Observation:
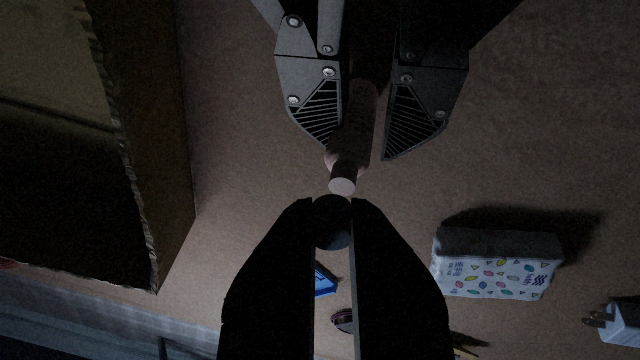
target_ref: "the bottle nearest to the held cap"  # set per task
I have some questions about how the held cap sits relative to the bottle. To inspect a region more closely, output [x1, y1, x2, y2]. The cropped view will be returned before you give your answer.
[240, 100, 410, 270]
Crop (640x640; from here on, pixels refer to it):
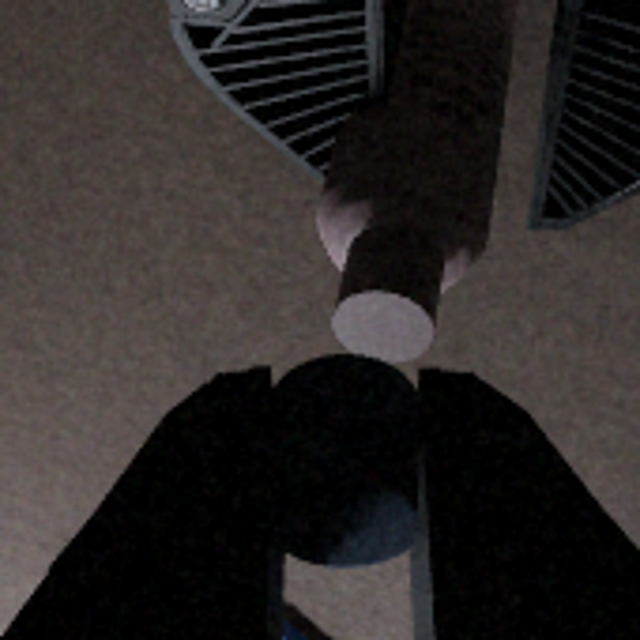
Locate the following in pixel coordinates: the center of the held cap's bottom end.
(343, 401)
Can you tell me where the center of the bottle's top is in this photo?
(382, 328)
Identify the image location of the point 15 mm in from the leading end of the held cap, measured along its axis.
(346, 525)
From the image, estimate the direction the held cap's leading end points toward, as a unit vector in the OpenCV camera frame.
[0.01, -0.71, 0.71]
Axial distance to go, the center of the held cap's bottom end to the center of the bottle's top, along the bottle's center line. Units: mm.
18.2 mm
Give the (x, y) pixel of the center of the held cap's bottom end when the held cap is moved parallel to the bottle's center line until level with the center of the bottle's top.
(369, 275)
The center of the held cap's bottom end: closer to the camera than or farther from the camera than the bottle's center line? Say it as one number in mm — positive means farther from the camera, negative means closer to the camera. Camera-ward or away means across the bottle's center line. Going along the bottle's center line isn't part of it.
-7.7
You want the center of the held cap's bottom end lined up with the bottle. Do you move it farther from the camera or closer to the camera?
farther
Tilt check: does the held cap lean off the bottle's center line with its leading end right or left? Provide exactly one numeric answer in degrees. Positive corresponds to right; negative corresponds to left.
-10
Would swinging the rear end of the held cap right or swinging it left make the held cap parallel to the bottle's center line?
left
